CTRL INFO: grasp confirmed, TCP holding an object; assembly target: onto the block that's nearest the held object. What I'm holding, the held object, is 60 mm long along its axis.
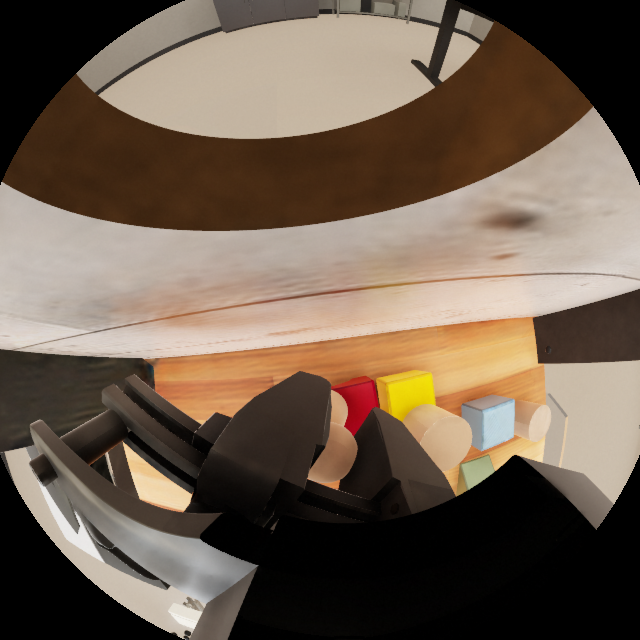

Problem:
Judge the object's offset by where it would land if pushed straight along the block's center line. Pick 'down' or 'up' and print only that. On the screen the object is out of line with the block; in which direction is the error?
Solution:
up
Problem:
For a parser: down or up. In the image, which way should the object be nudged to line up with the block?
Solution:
down
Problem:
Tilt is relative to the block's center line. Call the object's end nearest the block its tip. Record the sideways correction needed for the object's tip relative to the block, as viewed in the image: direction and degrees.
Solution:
Right, 2°
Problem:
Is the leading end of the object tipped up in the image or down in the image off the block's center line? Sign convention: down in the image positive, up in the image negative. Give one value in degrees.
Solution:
-2
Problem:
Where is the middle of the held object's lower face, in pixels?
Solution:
[324, 411]
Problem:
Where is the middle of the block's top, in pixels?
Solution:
[324, 417]
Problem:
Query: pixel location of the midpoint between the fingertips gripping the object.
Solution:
[337, 418]
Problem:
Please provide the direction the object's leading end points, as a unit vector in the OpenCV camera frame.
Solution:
[0.01, 0.12, 0.99]
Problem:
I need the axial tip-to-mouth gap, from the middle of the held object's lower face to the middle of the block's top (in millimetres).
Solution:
5.4 mm
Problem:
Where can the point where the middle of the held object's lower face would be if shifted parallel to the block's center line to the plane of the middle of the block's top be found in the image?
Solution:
[324, 409]
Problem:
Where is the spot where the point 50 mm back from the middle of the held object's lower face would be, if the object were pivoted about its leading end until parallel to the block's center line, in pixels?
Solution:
[320, 448]
